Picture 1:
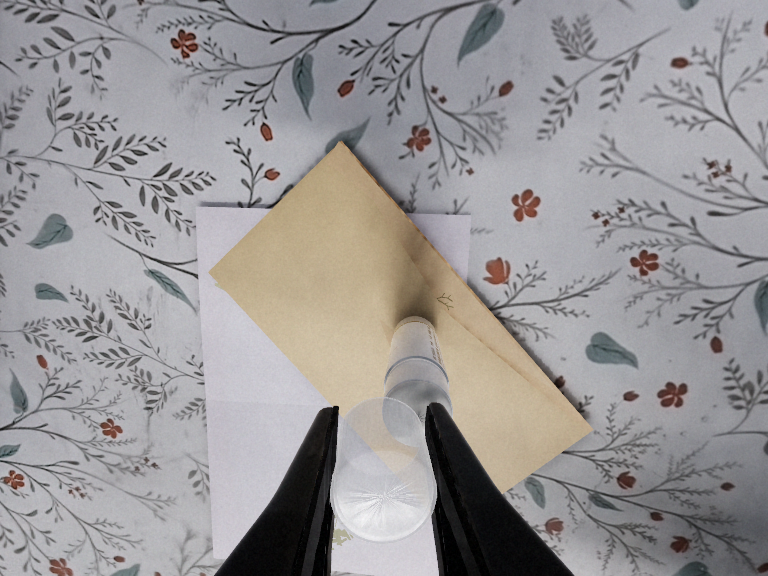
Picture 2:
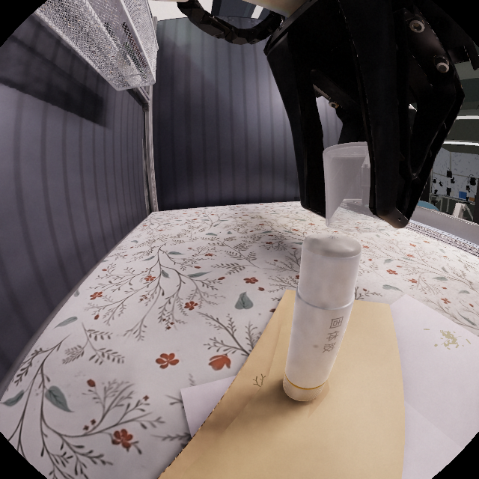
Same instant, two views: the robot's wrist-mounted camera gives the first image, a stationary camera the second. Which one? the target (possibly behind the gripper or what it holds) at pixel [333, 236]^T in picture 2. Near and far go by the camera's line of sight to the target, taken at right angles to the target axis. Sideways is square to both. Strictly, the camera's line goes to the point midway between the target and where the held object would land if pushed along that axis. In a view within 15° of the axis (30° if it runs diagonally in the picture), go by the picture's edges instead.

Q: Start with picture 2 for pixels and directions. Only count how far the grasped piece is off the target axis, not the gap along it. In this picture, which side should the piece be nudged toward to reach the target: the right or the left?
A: It should be nudged toward the left.
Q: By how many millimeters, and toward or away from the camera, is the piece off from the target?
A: 4.8 mm toward the camera.
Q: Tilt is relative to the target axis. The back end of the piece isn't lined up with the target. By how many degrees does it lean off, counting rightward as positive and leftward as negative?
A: -6°
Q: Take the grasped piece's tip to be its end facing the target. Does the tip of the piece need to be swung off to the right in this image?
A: No.
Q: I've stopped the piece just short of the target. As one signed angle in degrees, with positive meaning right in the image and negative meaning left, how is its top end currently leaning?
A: -6°
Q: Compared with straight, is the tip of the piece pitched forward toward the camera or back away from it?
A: The tip is pitched forward toward the camera.
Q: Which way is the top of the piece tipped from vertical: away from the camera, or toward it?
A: away
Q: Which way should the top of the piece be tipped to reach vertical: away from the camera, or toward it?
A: toward
